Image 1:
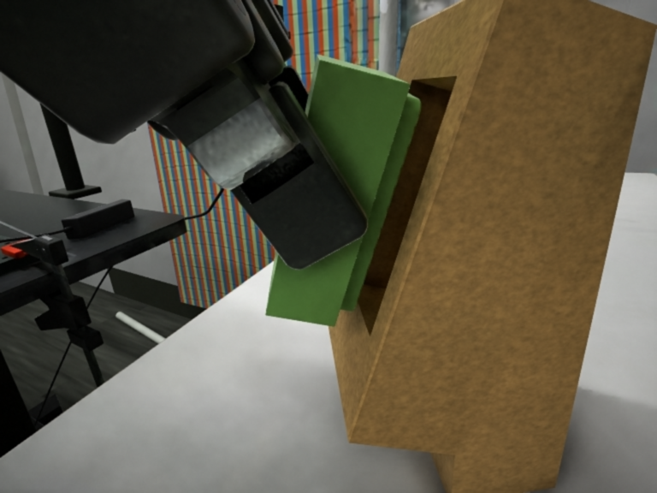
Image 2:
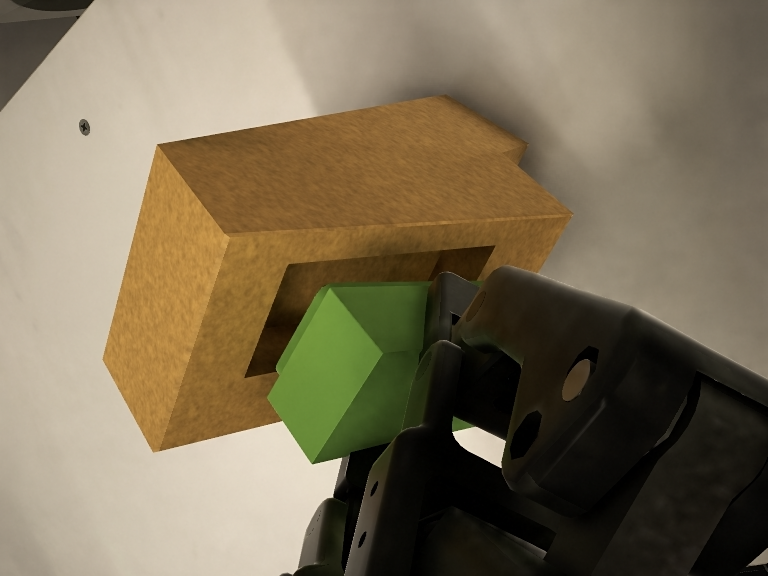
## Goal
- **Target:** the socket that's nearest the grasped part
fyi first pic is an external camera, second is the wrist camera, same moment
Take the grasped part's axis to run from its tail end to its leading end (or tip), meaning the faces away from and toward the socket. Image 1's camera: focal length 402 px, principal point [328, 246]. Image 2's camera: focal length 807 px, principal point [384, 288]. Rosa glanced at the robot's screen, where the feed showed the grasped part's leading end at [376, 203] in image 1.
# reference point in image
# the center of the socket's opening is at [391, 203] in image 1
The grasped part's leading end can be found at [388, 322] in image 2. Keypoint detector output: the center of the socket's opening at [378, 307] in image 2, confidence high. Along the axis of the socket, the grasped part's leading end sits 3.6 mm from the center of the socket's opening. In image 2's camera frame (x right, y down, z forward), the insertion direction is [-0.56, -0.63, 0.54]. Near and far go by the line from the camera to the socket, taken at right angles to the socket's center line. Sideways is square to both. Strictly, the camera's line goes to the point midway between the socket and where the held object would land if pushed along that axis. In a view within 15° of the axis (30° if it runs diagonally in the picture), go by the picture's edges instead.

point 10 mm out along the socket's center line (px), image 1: [356, 195]
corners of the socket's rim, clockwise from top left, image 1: [411, 79], [457, 75], [369, 337], [351, 281]
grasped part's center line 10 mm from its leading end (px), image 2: [412, 351]
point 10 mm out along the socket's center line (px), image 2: [401, 334]
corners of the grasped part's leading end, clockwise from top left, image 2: [321, 281], [488, 279], [438, 353], [270, 372]
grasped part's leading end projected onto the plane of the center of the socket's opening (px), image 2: [379, 312]
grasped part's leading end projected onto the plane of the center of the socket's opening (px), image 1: [388, 206]

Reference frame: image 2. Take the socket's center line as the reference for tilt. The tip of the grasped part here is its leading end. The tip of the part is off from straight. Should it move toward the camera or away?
away

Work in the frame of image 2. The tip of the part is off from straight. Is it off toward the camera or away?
toward

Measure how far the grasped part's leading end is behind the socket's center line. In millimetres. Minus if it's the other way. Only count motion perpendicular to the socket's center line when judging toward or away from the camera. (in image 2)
+2

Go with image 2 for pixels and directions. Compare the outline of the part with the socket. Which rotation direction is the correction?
Counterclockwise

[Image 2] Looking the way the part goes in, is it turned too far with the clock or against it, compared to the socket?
With it

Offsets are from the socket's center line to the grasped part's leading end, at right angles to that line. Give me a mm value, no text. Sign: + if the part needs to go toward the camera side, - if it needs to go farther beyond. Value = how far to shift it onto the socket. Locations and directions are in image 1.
2

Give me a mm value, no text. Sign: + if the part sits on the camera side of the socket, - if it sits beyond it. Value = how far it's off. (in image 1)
-2

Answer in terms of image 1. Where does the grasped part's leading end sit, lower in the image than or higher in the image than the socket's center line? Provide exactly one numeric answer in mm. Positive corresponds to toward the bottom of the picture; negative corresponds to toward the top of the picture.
+1

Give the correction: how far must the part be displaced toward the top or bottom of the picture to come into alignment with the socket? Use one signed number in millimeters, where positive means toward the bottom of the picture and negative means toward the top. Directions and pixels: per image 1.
-1 mm
